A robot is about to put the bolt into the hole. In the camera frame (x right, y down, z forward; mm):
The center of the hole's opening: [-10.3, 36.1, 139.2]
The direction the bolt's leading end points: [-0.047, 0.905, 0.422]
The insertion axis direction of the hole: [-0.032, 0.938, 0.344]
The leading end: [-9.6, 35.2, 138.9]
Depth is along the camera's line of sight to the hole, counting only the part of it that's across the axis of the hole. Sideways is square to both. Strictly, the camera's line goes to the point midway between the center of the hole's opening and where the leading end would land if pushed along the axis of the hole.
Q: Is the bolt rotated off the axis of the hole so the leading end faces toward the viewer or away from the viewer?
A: Away

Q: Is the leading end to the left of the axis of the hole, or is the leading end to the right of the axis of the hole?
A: Right

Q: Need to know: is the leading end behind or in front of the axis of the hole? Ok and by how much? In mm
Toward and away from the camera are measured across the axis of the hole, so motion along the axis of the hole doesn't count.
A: 0.0 mm

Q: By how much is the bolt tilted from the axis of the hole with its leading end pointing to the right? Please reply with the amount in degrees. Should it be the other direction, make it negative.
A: -1
